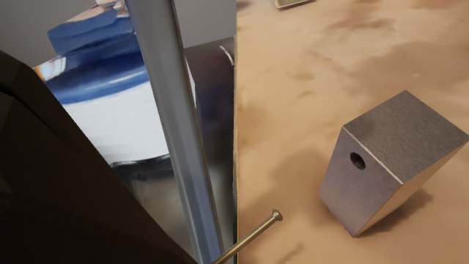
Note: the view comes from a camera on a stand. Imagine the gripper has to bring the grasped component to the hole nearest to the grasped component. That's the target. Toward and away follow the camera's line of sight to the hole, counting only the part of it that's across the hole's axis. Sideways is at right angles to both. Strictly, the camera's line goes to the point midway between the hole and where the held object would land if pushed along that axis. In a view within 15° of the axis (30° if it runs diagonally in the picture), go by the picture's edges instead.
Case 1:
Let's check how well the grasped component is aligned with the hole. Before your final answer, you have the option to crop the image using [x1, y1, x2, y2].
[190, 54, 400, 264]
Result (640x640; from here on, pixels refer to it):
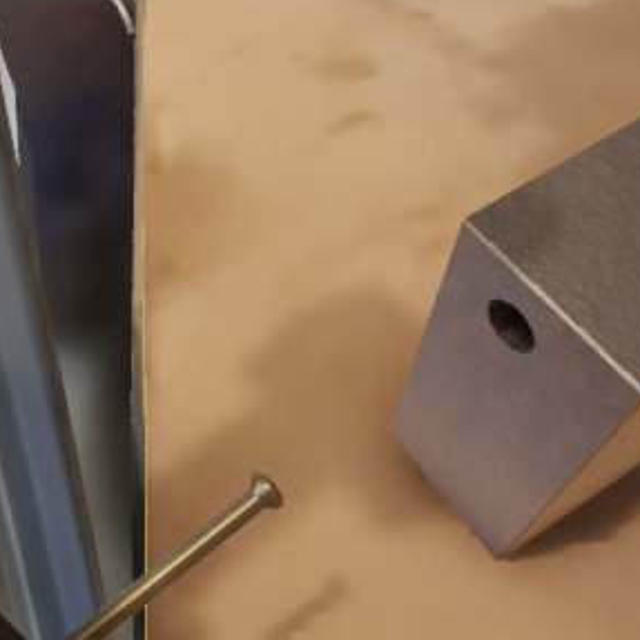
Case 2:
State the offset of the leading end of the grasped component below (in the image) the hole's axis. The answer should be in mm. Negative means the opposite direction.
1.2
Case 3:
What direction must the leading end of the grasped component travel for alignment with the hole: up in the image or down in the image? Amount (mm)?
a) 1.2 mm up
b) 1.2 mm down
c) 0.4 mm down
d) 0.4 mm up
a
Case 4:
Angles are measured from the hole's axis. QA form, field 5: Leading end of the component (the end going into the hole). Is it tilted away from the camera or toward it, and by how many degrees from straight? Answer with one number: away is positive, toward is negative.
-7.8°
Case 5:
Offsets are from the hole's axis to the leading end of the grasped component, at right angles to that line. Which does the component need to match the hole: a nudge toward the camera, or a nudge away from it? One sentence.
It needs a nudge toward the camera.
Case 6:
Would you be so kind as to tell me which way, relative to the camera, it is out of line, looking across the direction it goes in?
Away from the camera
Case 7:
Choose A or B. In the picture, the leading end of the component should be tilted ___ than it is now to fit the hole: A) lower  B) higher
A
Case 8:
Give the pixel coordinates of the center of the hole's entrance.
(510, 326)
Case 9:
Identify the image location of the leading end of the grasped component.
(274, 485)
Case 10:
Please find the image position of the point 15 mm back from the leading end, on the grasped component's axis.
(166, 572)
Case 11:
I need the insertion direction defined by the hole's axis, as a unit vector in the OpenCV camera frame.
[0.87, -0.45, 0.21]
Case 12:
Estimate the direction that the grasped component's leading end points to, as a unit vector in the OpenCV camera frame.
[0.80, -0.59, 0.11]
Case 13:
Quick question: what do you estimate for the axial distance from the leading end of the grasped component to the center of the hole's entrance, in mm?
33.6
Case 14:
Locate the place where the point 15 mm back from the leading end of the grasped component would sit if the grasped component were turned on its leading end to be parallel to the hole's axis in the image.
(157, 557)
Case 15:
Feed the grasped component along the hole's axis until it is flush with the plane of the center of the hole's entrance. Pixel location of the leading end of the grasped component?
(509, 339)
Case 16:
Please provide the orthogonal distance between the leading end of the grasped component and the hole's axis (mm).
2.3
